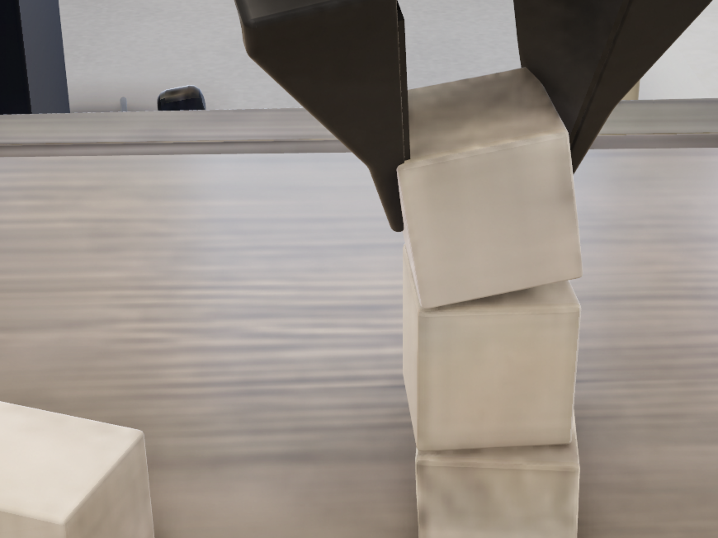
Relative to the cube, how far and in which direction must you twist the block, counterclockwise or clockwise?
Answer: Twist it 2° clockwise.

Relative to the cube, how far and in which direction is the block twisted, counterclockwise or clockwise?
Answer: It's twisted 2° counterclockwise.

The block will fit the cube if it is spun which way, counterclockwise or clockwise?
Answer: clockwise

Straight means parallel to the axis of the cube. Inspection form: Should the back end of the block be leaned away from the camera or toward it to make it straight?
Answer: The back end should be leaned 5° away from the camera.

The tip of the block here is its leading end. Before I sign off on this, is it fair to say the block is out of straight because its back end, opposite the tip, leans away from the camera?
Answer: No

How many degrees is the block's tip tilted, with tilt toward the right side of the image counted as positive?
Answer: 9°
